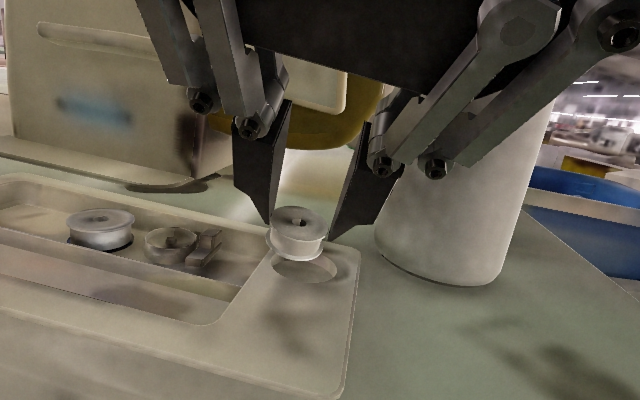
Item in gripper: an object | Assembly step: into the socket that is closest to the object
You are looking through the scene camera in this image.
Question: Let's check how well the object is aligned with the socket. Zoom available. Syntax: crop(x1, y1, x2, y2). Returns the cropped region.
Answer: crop(220, 180, 380, 340)
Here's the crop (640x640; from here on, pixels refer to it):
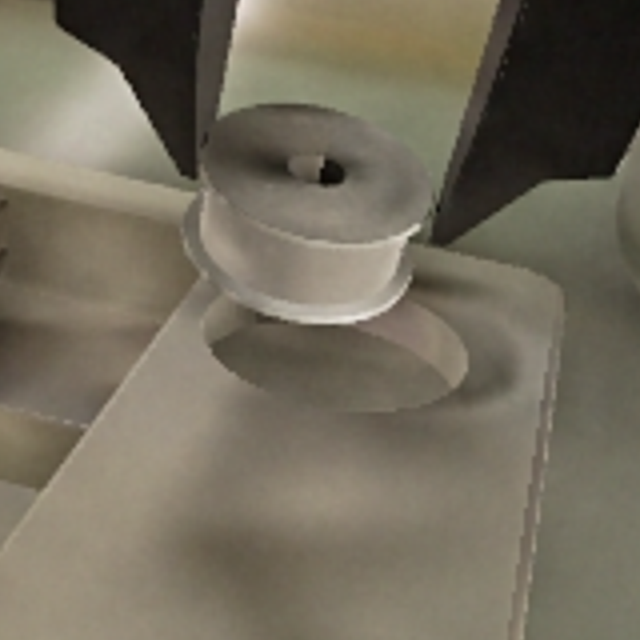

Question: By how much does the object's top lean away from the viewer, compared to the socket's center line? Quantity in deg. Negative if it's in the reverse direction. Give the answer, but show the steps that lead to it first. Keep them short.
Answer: If it were straight, the object would be seen about 65° from end-on
It's seen about 54° from end-on
Its top leans 65 - 54 = 11° toward the viewer, so its bottom points away from the viewer
=> -11

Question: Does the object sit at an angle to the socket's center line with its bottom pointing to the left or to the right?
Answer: left

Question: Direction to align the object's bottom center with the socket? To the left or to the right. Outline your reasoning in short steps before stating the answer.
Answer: Bottom at (297, 247), socket at (335, 338)
Gap along the axis ≈ 3.8 mm
Pushed straight in, it lands at (292, 278)
Its miss has a component of 52.7 px to the left
Scale that way ≈ 9.4 px/mm
Offset = 52.7 / 9.4 = 5.6 mm
=> right

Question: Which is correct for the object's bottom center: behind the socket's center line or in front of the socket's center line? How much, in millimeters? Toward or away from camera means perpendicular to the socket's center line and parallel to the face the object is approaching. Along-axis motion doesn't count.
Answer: behind, 12.1 mm

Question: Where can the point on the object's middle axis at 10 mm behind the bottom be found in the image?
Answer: (316, 173)

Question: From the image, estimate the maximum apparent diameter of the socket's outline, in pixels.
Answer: 270 px

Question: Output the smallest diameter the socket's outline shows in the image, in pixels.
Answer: 129 px

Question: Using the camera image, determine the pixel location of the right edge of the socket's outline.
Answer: (468, 360)

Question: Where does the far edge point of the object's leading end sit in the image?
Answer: (311, 183)

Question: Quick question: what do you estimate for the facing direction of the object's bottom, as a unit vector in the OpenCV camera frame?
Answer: [-0.24, 0.84, 0.48]

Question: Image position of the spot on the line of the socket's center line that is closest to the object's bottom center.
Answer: (341, 305)

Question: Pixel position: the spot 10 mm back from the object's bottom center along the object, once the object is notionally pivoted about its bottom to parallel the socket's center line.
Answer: (311, 163)
